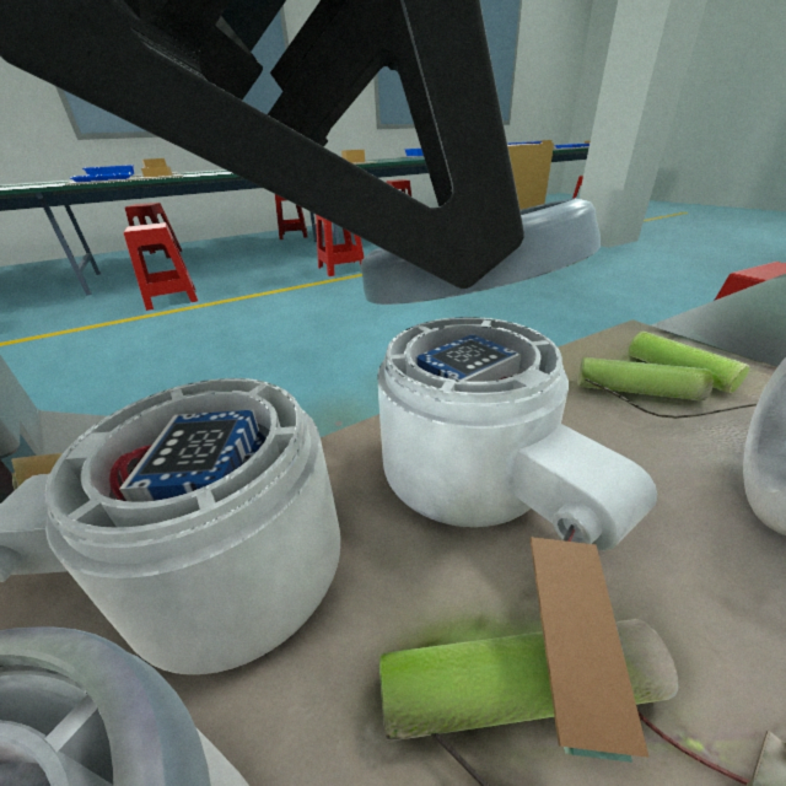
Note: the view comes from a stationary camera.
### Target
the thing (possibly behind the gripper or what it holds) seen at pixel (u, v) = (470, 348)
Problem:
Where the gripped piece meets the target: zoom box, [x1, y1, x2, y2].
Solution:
[230, 120, 640, 530]
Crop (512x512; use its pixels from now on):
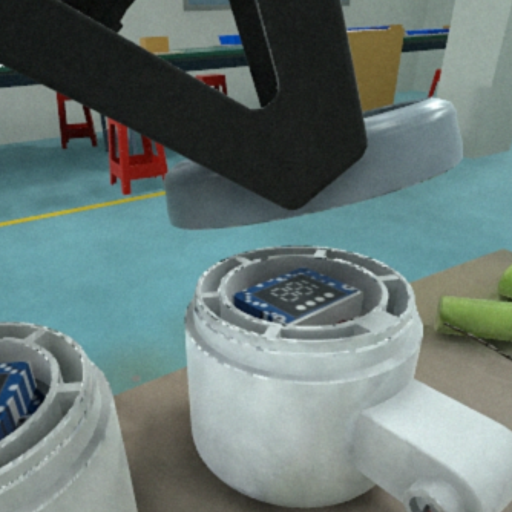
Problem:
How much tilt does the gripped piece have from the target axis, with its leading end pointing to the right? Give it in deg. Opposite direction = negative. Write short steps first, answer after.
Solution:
Leading end at [304, 188]
10 mm back along its center line: [297, 139]
If it were straight, that would be at [308, 139]
The difference has a component of 11.2 px to the left
At about 4.95 px/mm, that's 11.2 / 4.95 = 2.3 mm
Its top leans asin(2.3 / 10) = 13° that way, so its leading end points to the right
So: 13
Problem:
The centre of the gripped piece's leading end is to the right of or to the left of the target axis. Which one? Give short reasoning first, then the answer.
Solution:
Leading end at [304, 188], target at [300, 284]
Gap along the axis ≈ 23.1 mm
Pushed straight on, it lands at [298, 285]
Its miss has a component of 2.5 px to the left
Scale that way ≈ 4.2 px/mm
Offset = 2.5 / 4.2 = 0.6 mm
So: left
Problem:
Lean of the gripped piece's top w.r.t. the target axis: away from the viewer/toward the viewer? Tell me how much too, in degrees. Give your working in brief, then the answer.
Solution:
If it were straight, the gripped piece would be seen about 75° from end-on
It's seen about 82° from end-on
Its top leans 82 - 75 = 7° away from the viewer, so its leading end points toward the viewer
So: away, 7°
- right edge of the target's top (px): [414, 289]
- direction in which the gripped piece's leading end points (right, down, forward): [0.24, 0.89, 0.38]
